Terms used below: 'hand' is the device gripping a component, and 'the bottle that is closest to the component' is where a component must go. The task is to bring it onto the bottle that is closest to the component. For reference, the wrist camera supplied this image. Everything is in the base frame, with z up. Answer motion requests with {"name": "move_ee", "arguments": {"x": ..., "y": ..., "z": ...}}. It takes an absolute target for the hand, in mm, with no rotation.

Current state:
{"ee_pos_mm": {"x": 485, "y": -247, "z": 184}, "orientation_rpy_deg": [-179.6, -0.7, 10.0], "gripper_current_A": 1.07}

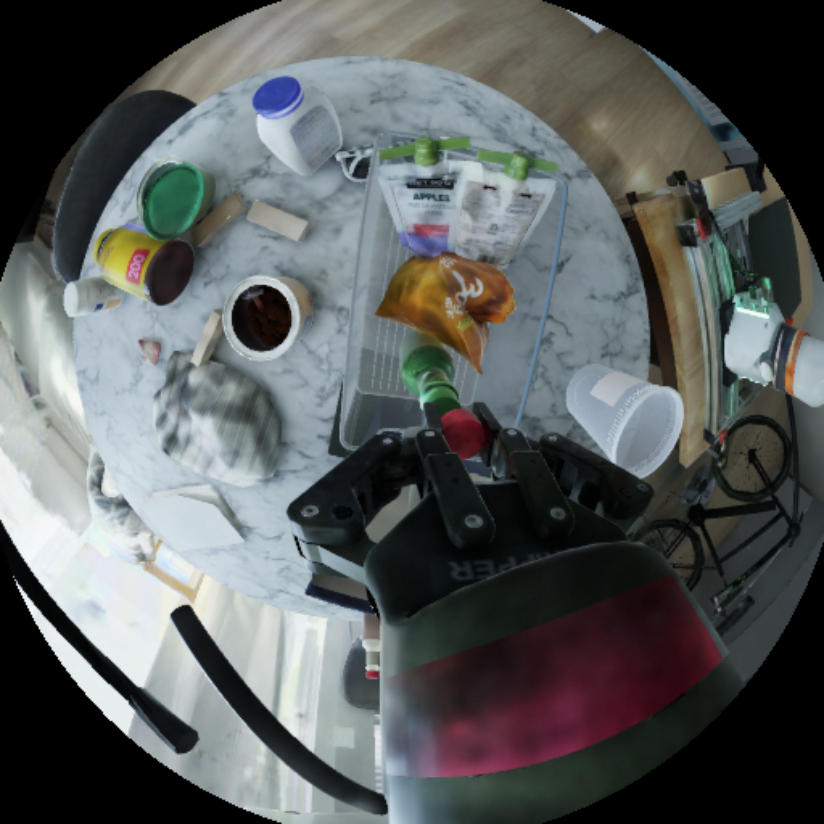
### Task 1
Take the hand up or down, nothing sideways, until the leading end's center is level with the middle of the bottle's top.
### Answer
{"name": "move_ee", "arguments": {"x": 485, "y": -247, "z": 165}}
